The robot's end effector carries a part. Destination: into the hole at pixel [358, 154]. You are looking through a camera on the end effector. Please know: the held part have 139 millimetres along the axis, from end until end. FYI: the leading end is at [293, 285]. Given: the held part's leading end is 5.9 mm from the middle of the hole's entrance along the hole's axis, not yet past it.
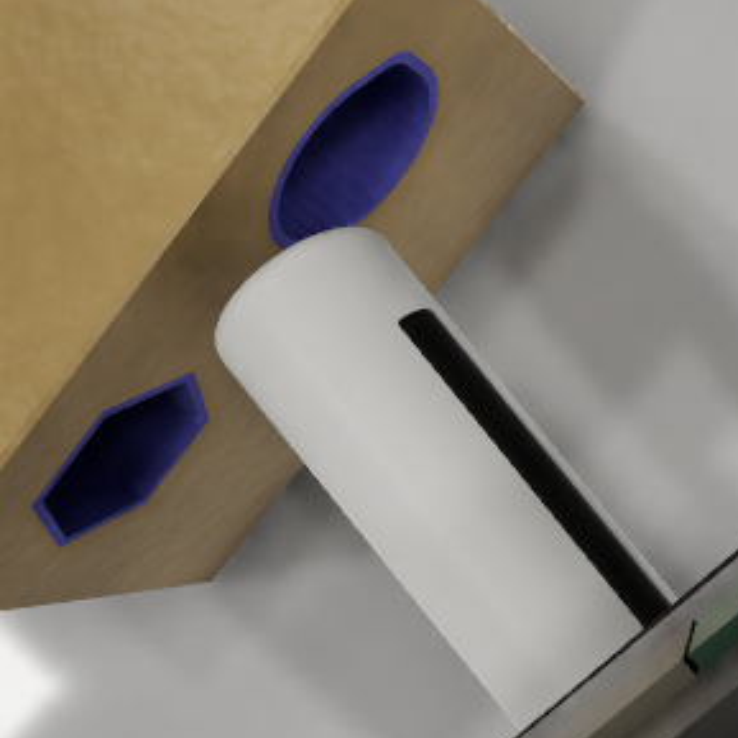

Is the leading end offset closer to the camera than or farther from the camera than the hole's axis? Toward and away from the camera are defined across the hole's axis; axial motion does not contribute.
Closer

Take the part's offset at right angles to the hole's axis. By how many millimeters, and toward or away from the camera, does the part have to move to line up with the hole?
6.1 mm away from the camera.

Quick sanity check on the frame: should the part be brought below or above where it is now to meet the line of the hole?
Above

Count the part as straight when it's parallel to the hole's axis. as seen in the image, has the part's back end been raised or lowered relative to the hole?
it's been lowered.

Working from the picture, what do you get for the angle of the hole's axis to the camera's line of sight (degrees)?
65.7

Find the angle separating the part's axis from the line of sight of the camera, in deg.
68.2

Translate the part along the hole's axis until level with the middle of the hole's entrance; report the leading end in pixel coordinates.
[240, 240]

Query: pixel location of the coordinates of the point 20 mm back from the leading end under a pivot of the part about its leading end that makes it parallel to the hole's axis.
[471, 437]
